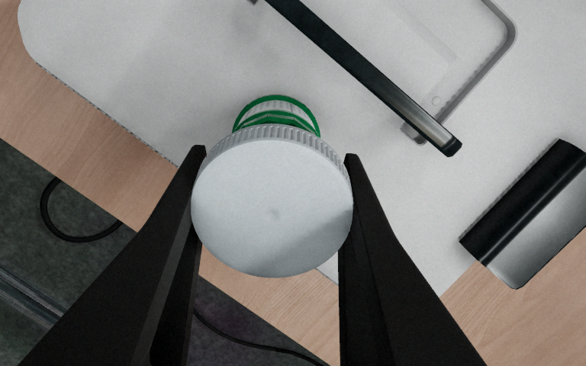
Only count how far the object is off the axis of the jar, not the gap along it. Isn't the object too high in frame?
Yes

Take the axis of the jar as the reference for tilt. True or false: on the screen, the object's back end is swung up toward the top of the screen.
False

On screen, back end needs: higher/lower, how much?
Higher, 11.7°

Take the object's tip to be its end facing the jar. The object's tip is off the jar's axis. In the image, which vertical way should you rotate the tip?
Down
